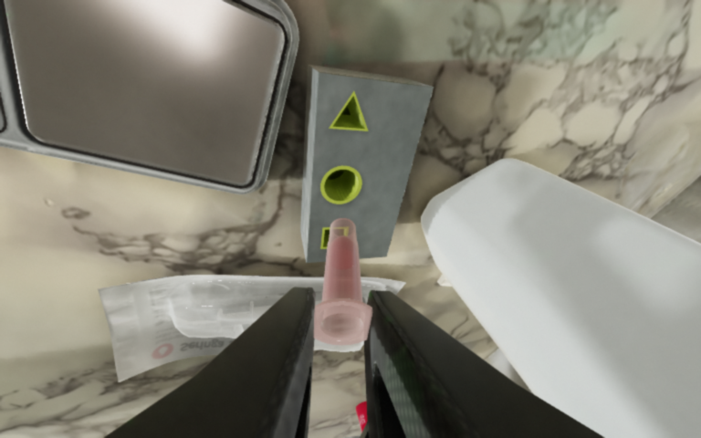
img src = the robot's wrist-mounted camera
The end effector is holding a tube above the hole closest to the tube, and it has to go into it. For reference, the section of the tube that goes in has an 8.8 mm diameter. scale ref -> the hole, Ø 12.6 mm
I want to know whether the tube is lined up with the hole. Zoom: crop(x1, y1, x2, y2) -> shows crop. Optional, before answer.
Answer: crop(250, 120, 460, 330)
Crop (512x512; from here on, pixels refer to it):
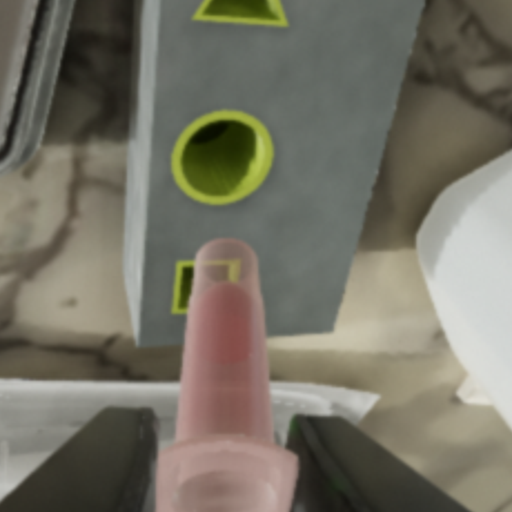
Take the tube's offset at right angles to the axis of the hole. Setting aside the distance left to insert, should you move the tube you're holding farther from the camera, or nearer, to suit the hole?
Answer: Nearer
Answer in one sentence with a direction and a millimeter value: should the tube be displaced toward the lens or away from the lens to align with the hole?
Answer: It should be displaced 2.2 mm toward the lens.
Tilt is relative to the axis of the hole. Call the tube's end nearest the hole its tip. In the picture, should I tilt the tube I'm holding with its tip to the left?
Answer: Yes
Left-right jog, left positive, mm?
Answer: -5.4 mm
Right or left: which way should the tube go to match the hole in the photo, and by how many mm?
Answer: Right, 5.4 mm
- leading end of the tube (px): (226, 263)
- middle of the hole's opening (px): (223, 159)
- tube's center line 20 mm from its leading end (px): (225, 386)
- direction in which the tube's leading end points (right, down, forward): [-0.02, -0.58, 0.81]
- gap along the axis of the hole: 19.9 mm
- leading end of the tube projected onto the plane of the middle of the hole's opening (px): (195, 185)
